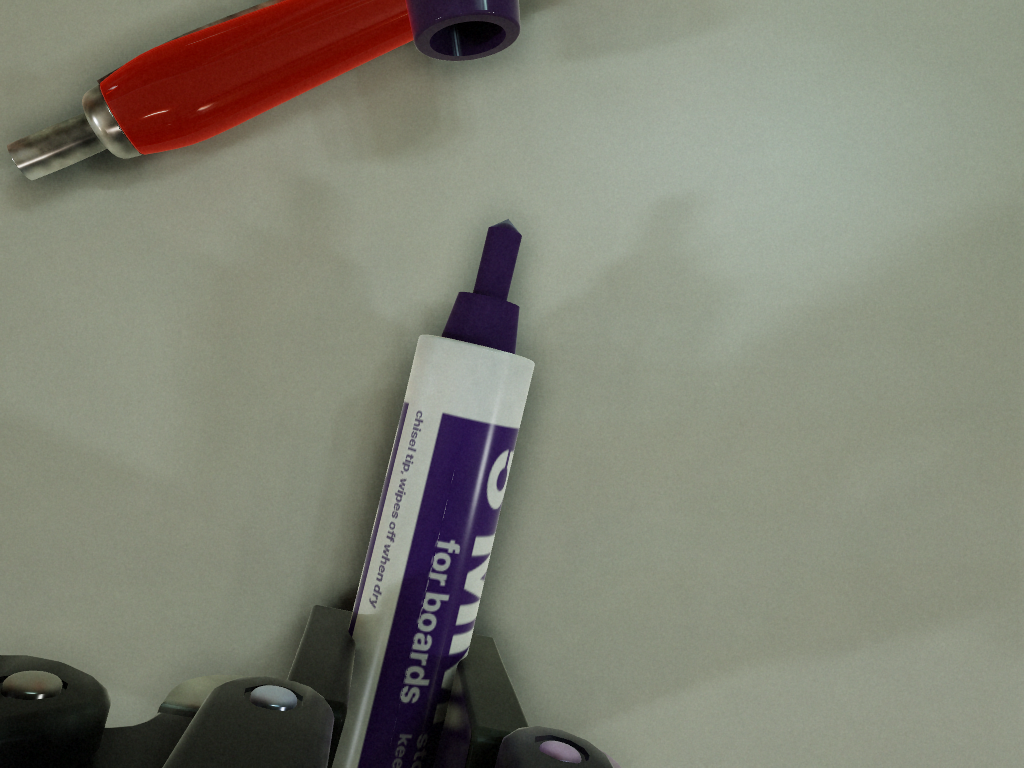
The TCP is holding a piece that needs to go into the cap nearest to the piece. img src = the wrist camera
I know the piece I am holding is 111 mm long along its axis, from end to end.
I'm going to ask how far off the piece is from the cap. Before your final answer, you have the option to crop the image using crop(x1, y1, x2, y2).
crop(240, 0, 760, 520)
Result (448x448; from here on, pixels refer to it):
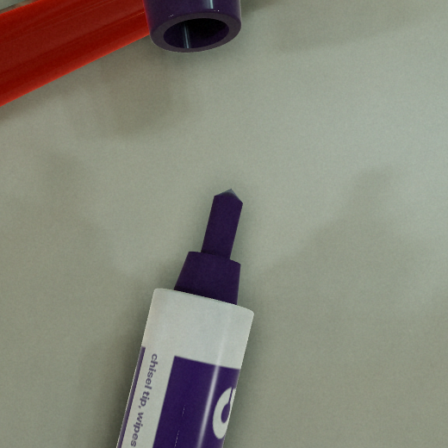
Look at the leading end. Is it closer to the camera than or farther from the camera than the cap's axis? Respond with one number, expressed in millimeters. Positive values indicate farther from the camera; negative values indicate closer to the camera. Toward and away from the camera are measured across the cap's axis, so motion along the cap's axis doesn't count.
-2.8
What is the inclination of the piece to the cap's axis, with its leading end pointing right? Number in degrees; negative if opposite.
21
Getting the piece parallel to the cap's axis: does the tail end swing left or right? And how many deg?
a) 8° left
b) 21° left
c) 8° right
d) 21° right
d
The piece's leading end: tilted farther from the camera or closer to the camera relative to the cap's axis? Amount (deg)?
farther, 3°
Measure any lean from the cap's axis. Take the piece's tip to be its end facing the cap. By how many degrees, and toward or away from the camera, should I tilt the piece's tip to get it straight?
3 degrees, toward the camera.
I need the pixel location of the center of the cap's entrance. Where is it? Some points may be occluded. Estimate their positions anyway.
(196, 34)
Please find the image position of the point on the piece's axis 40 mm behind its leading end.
(175, 423)
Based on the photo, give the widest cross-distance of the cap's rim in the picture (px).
66 px
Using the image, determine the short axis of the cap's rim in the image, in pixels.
29 px
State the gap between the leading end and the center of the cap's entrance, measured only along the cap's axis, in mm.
27.0 mm
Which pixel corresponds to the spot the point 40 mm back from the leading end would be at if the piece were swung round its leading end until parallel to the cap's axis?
(262, 425)
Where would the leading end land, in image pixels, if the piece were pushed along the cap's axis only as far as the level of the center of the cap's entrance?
(209, 24)
